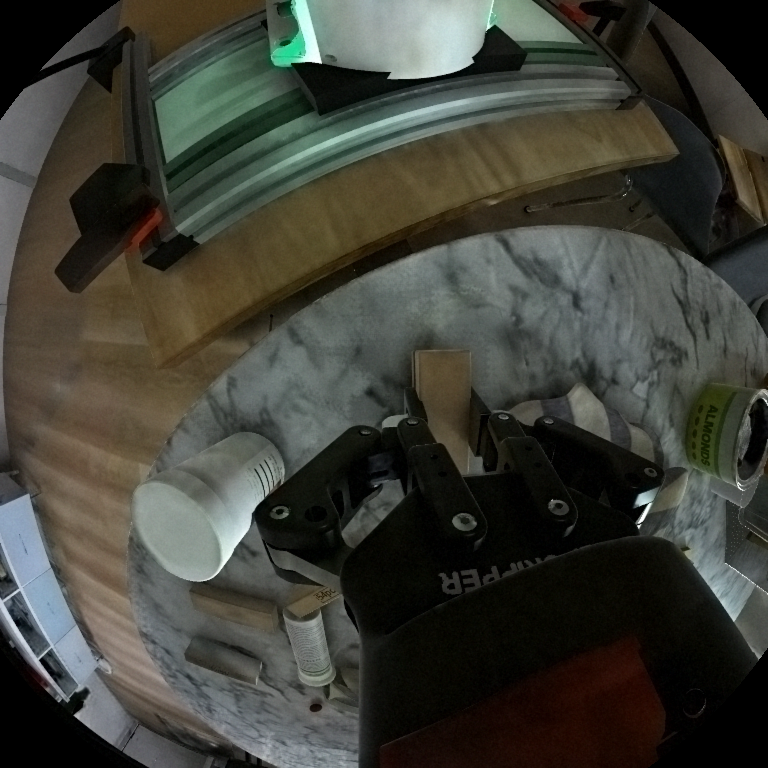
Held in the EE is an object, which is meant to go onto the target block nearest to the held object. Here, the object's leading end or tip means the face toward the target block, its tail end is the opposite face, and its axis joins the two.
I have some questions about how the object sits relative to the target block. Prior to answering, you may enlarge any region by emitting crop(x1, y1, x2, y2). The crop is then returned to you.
crop(360, 290, 570, 500)
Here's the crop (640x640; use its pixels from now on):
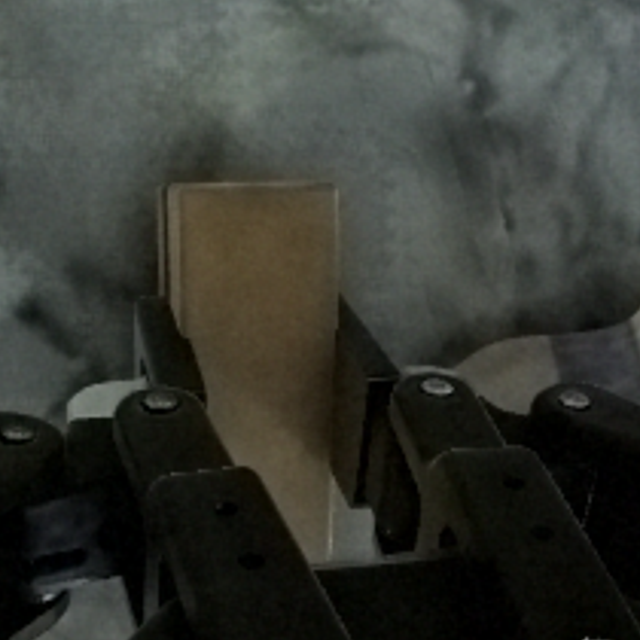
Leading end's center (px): [243, 404]
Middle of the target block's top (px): [235, 388]
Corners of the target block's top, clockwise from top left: [161, 182], [300, 180], [298, 575], [168, 582]
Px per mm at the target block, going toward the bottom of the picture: 5.4
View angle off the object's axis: 19°
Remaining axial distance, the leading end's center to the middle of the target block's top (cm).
Hard to tell from nearly end-on: probably 0.00 to 1.70 cm. A look from the side would settle it.
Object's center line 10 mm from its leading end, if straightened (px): [253, 417]
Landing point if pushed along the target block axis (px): [232, 390]
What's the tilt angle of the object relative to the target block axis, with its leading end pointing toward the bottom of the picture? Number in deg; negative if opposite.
-3
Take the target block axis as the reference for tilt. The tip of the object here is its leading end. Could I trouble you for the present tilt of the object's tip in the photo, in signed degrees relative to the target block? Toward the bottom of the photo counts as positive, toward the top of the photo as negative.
-3°
